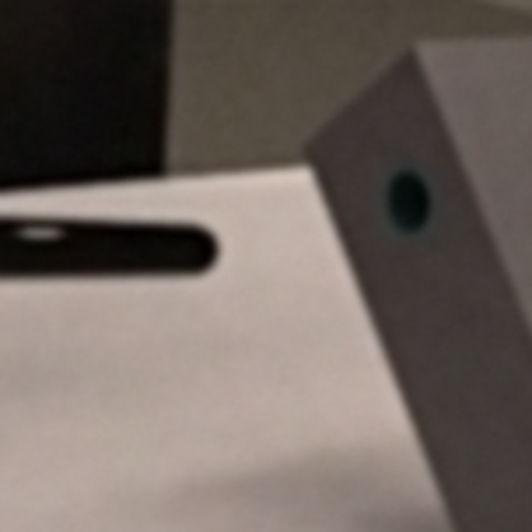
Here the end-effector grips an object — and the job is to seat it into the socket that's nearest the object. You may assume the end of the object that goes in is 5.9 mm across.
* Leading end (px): (214, 250)
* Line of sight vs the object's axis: 52 degrees
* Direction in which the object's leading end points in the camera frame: [0.67, -0.02, 0.75]
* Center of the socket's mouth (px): (408, 202)
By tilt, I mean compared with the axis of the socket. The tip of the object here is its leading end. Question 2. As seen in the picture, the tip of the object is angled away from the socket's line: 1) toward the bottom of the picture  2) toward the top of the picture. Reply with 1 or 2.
1
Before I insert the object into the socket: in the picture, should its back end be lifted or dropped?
Dropped
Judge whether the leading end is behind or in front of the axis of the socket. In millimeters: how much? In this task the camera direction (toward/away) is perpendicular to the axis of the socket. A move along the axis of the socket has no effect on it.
1.8 mm in front
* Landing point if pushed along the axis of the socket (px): (422, 226)
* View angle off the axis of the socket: 49 degrees
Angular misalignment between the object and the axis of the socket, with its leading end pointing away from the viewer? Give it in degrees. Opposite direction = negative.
2
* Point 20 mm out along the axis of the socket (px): (262, 217)
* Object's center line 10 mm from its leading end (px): (132, 249)
